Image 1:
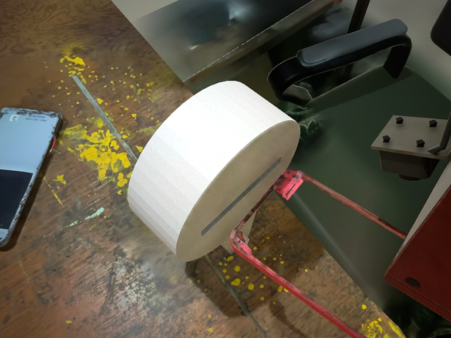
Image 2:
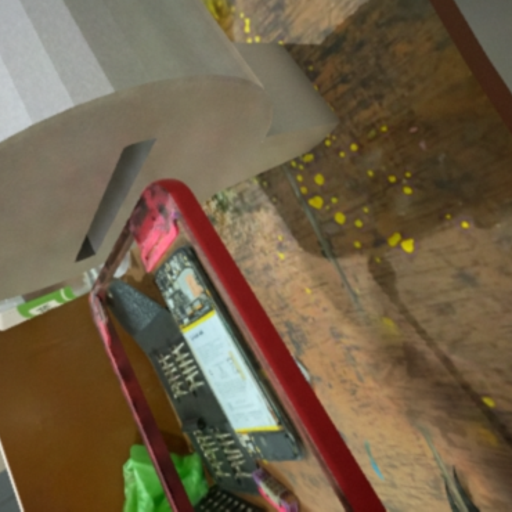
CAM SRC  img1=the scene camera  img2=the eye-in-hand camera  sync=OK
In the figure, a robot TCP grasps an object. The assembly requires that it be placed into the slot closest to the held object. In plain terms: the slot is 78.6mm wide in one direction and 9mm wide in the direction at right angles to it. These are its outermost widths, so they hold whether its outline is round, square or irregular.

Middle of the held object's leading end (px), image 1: [258, 201]
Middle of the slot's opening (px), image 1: [243, 194]
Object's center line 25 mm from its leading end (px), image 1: [290, 222]
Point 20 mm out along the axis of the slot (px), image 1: [265, 213]
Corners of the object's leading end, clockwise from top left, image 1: [286, 167], [285, 172], [227, 239], [227, 235]
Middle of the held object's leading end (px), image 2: [120, 244]
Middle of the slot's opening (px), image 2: [106, 214]
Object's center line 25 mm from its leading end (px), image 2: [157, 322]
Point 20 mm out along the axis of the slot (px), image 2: [135, 271]
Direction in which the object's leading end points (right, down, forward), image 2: [-0.47, -0.77, 0.43]
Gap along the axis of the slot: 1.1 cm
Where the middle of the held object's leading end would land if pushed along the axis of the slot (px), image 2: [103, 211]
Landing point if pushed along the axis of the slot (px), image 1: [246, 191]
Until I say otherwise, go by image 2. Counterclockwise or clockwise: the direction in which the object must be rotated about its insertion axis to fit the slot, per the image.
counterclockwise
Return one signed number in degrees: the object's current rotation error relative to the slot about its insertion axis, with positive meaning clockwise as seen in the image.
5
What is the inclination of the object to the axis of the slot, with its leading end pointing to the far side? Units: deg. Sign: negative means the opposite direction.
7
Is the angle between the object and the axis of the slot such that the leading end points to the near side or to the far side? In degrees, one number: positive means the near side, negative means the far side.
-7
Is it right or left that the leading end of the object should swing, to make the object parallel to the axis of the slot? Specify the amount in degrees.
Left, 1 deg
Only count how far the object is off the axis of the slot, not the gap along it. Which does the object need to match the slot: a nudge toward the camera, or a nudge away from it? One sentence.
It needs a nudge away from the camera.
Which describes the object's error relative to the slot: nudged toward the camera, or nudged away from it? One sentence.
It's nudged toward the camera.
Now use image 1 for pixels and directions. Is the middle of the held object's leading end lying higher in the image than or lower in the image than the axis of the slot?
Higher
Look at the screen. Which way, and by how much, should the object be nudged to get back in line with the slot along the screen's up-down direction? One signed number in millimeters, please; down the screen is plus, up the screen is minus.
+3 mm
